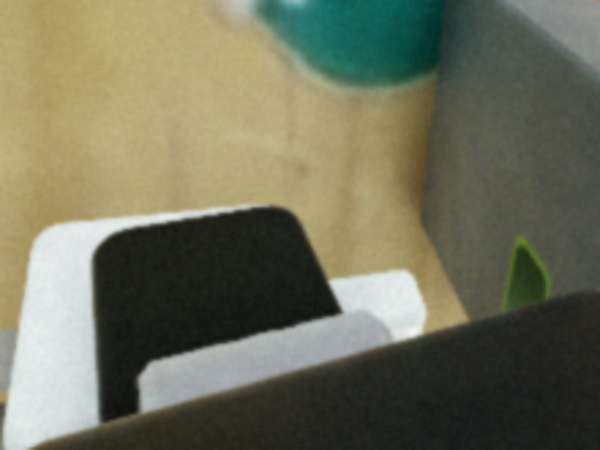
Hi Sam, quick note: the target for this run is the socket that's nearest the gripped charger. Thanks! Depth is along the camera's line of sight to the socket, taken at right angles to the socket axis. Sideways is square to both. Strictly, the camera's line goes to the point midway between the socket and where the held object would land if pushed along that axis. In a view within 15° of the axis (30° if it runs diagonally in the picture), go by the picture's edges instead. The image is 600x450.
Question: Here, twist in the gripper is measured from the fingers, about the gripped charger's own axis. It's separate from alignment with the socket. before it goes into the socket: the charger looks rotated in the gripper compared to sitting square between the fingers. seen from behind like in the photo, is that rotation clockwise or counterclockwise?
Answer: clockwise

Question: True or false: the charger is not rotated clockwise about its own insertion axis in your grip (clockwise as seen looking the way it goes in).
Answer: False

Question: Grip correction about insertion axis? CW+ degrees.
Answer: -10°

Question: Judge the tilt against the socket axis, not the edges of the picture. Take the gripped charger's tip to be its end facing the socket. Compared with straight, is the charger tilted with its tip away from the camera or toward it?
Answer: It's tilted with its tip away from the camera.

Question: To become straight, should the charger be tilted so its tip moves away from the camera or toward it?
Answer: It should be tilted so its tip moves toward the camera.

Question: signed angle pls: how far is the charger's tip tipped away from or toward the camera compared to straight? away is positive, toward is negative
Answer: +4°

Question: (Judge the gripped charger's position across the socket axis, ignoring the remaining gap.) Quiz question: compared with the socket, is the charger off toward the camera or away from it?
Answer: Toward it

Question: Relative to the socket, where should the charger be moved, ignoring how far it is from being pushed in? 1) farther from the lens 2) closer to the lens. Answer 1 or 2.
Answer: 1

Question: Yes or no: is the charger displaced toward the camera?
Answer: Yes

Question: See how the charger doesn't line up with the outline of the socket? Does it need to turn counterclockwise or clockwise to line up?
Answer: counterclockwise
